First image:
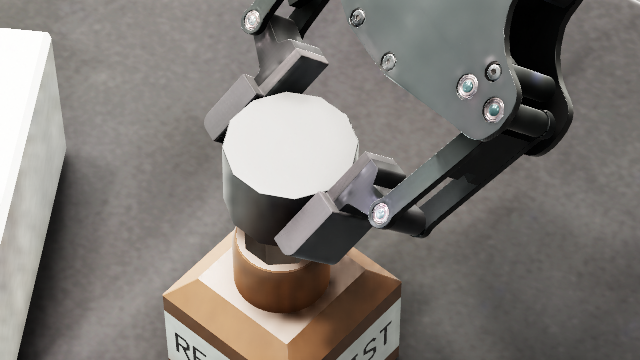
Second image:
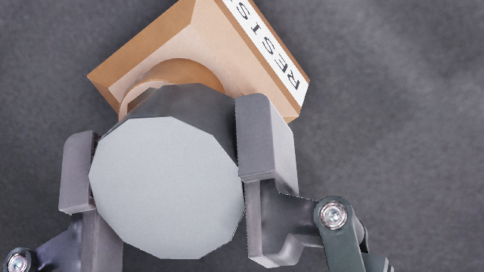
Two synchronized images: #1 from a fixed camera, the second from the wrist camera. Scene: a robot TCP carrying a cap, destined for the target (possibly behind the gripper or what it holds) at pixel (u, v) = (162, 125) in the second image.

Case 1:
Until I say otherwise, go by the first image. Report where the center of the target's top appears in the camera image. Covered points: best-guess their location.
(280, 234)
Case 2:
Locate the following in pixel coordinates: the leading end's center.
(290, 195)
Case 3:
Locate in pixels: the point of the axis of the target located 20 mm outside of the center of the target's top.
(279, 189)
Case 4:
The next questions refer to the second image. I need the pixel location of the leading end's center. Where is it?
(193, 149)
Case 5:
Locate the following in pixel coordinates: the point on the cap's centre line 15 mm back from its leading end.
(175, 176)
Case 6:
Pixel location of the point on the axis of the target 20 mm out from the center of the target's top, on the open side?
(132, 157)
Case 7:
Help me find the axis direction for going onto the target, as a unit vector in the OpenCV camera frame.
[0.20, -0.37, 0.91]
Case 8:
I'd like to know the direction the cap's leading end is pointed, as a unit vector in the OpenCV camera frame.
[0.20, -0.39, 0.90]
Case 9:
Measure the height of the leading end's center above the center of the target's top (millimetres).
4 mm
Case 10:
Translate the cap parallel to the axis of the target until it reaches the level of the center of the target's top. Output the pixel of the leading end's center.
(197, 143)
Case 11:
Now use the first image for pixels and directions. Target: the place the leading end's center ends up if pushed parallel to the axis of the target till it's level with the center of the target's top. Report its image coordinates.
(290, 204)
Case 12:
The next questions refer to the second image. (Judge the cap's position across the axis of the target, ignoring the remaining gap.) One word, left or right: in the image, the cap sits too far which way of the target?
right
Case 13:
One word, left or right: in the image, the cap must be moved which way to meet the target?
left
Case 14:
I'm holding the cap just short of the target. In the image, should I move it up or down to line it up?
up
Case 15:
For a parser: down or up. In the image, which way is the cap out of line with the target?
down
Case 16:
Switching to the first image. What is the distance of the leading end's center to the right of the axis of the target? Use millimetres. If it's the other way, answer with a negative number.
3
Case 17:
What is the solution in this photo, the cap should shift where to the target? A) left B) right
A
